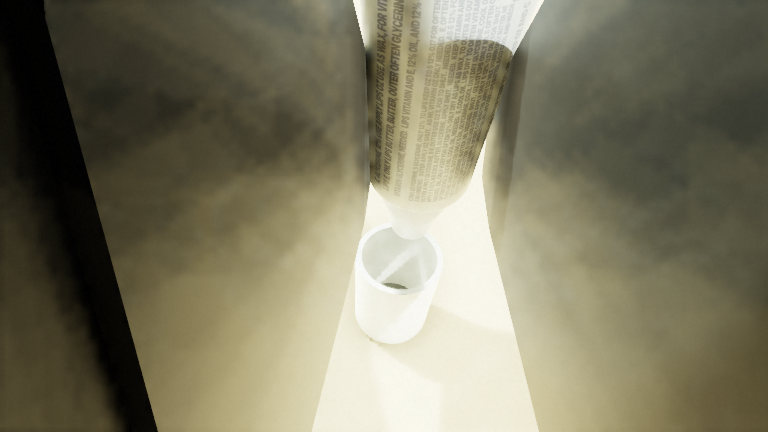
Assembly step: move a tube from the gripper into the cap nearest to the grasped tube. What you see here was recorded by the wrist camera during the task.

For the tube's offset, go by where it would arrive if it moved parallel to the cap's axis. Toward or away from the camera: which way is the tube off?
Away from the camera
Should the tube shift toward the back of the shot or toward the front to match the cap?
Toward the front
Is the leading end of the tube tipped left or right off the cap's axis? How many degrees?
0.5 degrees right
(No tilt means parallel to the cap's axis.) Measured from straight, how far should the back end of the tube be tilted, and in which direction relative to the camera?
6.6°, away from the camera
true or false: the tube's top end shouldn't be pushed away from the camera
false
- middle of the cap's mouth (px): (399, 256)
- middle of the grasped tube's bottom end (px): (410, 223)
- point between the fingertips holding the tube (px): (423, 136)
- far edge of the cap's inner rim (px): (405, 227)
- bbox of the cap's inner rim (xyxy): [362, 227, 436, 288]
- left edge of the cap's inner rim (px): (362, 249)
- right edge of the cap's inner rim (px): (437, 264)
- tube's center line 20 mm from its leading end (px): (423, 151)
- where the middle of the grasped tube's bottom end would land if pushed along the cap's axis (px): (407, 237)
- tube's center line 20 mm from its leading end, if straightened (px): (426, 139)
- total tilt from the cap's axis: 6.7 degrees
